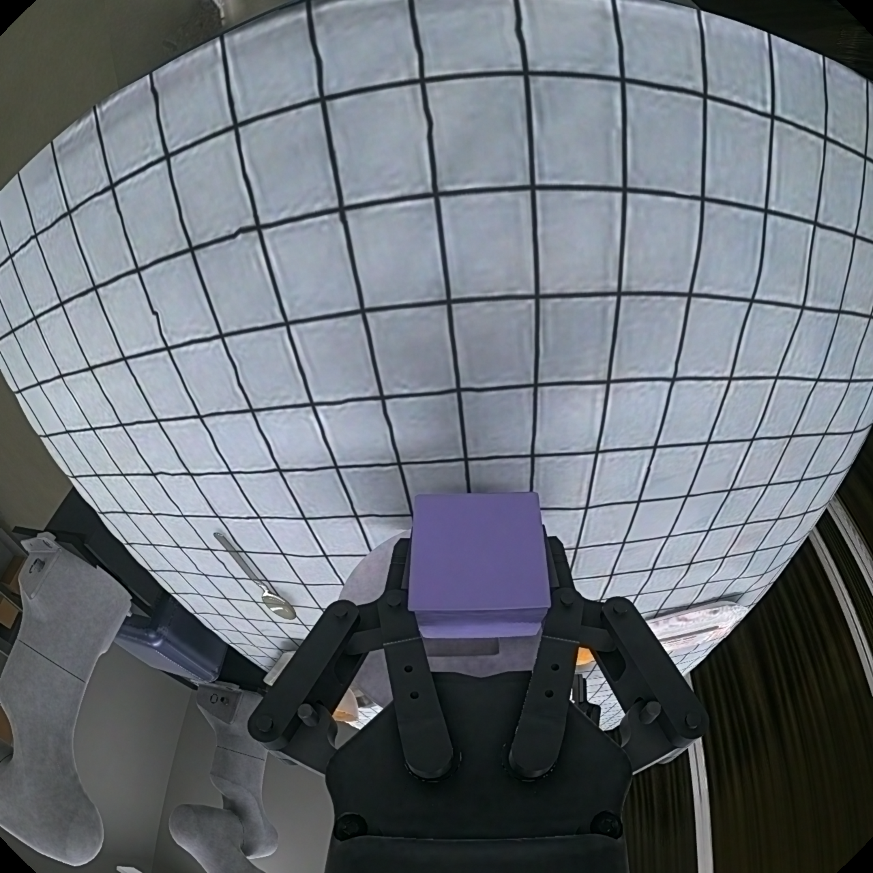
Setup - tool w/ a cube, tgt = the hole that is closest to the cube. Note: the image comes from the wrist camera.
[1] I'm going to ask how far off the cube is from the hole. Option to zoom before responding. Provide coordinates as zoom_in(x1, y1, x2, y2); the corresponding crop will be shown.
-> zoom_in(310, 420, 620, 730)
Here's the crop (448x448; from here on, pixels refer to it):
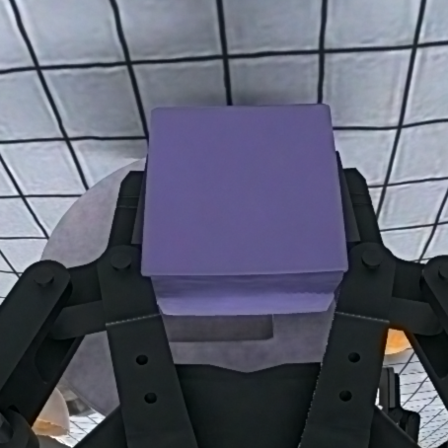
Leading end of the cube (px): (244, 245)
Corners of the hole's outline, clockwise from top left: (125, 217), (268, 211), (274, 339), (111, 340)
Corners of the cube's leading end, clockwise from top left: (168, 181), (316, 178), (327, 312), (162, 315)
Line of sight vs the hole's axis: 27 degrees
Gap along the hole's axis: 15.7 mm
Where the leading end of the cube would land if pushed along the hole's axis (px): (246, 267)
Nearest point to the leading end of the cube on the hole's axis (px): (188, 254)

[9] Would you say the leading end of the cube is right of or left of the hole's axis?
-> Right

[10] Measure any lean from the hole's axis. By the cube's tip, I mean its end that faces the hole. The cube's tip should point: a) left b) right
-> b

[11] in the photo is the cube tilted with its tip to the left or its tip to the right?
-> left

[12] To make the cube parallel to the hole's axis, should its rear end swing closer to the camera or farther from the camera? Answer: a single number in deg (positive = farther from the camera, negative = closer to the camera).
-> 11

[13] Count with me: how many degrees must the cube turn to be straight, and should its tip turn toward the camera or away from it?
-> 11 degrees, toward the camera.
